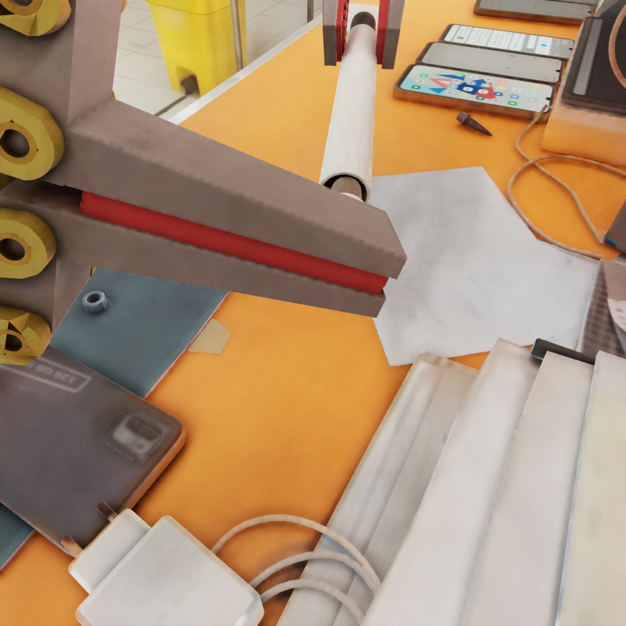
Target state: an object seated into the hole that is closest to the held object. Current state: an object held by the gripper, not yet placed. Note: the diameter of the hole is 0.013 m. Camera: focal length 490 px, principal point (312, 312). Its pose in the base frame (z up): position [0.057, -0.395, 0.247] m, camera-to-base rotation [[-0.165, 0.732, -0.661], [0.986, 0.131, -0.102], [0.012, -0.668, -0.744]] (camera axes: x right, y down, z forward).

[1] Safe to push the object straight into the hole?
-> Not yet. Tilt the object's rear end 16 deg farther from the camera, pivoting on its leading end. Move the object 3.3 mm farther from the camera. Then slide it straight in.
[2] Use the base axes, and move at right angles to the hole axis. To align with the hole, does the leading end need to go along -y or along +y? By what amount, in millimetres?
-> -y, 0.7 mm
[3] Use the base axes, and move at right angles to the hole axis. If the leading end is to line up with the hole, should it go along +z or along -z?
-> -z
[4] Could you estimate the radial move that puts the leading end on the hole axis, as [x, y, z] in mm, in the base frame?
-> [-0.1, -0.7, -3.3]
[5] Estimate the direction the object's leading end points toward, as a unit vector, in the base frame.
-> [-0.97, -0.06, -0.25]
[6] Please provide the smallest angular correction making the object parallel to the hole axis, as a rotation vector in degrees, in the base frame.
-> [-1, 16, -1]
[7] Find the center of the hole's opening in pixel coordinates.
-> (343, 194)
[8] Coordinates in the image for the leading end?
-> (346, 190)
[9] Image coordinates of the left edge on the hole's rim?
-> (320, 192)
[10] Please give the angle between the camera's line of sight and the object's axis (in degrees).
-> 19 deg
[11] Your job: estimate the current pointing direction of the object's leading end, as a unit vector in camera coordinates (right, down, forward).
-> [0.10, -0.55, 0.83]
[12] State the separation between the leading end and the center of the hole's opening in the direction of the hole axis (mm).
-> 2.6 mm
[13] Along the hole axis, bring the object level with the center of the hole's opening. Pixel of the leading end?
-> (346, 185)
